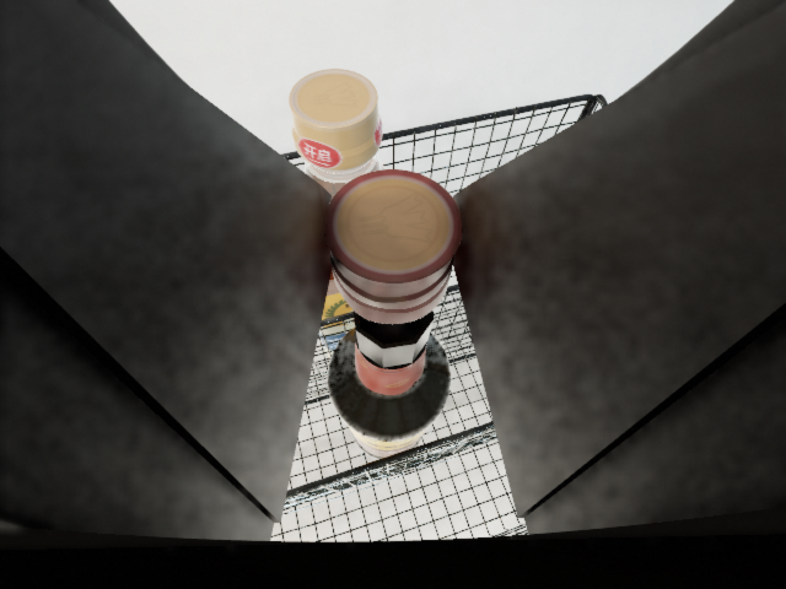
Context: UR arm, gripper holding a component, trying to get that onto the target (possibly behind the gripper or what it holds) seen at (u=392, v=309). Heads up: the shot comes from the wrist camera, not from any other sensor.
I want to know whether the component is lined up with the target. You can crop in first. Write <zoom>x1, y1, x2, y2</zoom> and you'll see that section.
<zoom>290, 190, 480, 380</zoom>
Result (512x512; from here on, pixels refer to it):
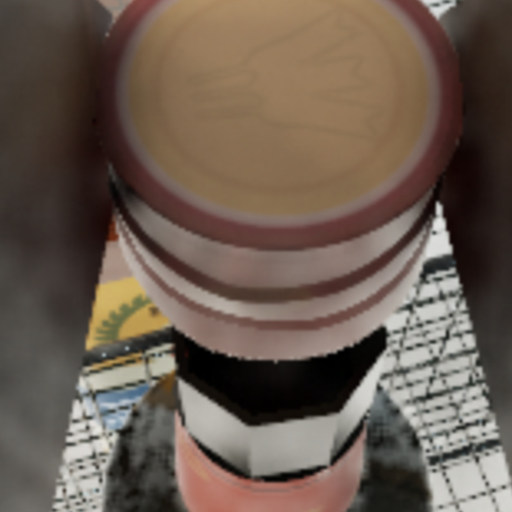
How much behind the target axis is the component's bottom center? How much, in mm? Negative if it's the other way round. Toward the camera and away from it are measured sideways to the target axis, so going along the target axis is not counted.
+2.5
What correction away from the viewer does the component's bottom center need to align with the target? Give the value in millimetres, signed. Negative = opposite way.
-2.5
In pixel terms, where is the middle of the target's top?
(276, 320)
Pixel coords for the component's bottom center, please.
(275, 225)
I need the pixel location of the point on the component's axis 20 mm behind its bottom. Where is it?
(277, 113)
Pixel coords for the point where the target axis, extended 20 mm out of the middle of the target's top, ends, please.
(279, 238)
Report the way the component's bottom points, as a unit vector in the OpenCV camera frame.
[-0.01, 0.44, 0.90]
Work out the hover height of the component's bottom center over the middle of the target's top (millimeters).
18.3 mm
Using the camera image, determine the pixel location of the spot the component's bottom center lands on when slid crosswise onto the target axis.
(279, 247)
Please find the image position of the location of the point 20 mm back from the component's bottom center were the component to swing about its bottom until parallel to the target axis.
(278, 112)
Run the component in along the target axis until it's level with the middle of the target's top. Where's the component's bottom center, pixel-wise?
(272, 301)
